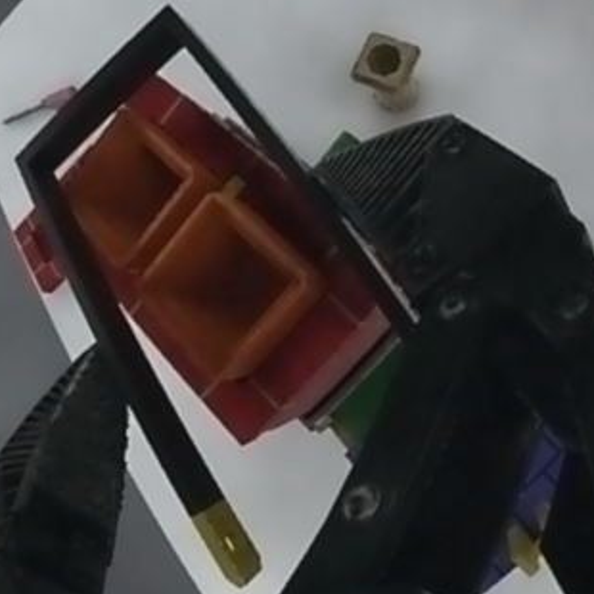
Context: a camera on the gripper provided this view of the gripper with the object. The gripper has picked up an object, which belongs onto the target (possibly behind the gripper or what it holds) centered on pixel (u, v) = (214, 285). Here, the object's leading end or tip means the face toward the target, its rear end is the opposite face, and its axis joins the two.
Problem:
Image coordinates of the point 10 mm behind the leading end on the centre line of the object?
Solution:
(205, 276)
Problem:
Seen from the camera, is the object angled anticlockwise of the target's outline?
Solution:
No
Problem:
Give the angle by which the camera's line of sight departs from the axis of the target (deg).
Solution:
27°
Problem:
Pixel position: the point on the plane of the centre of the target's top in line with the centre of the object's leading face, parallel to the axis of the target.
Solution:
(224, 279)
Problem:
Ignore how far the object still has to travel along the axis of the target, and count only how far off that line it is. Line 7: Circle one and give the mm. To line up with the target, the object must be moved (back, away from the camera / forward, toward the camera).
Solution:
Back, away from the camera, 2.9 mm
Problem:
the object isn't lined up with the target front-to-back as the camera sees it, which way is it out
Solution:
forward, toward the camera
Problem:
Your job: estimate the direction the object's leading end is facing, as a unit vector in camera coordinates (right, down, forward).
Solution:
[0.49, 0.18, 0.86]
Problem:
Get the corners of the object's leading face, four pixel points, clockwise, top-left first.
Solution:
(40, 167), (189, 23), (498, 440), (254, 572)
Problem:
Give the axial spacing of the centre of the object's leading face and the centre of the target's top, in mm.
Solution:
2.0 mm
